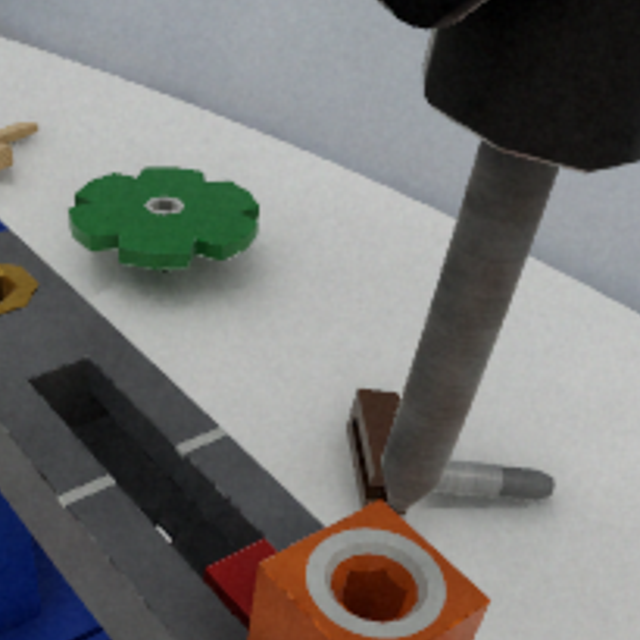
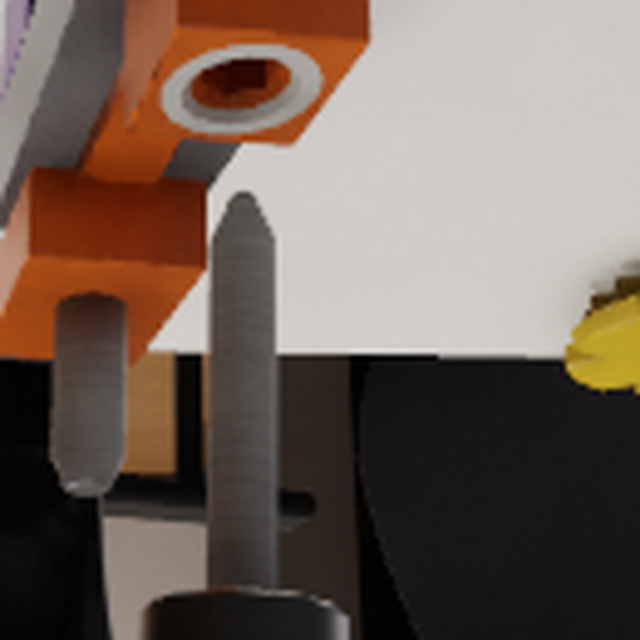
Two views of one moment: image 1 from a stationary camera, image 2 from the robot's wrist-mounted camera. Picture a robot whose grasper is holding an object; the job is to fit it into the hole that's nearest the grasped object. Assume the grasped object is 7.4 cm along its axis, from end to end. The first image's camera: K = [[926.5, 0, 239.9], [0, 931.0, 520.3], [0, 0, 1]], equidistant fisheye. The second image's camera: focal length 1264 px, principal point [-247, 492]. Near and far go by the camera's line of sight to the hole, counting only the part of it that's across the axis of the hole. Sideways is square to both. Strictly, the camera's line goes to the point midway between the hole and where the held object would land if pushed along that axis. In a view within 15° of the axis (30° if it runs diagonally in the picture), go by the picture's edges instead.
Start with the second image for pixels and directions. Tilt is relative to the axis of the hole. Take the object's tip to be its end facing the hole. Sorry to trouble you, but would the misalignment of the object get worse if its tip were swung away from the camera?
No
